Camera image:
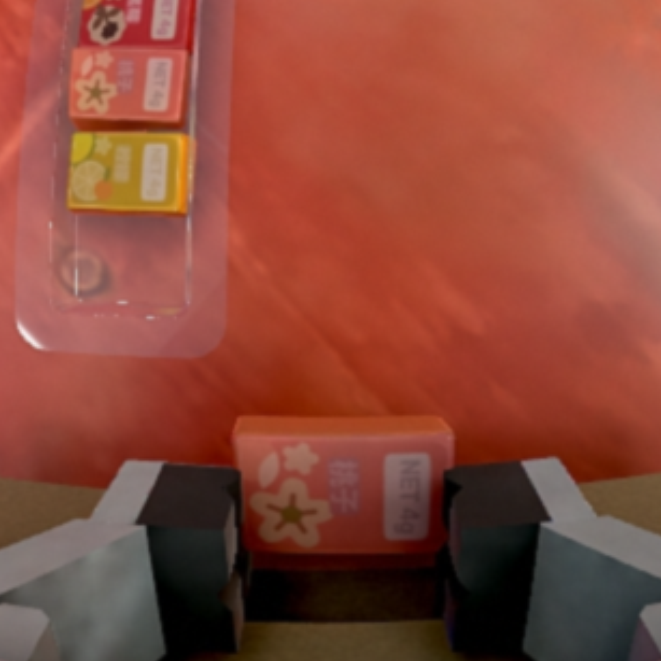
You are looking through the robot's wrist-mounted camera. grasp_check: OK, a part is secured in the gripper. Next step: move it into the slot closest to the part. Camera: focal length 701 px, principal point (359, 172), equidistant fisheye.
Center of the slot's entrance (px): (341, 595)
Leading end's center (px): (342, 549)
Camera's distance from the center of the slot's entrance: 9.7 cm
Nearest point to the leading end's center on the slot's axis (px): (340, 550)
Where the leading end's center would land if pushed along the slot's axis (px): (343, 594)

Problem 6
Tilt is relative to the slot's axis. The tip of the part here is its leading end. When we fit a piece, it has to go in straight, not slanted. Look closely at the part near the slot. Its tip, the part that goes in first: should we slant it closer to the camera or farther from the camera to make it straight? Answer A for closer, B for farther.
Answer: B
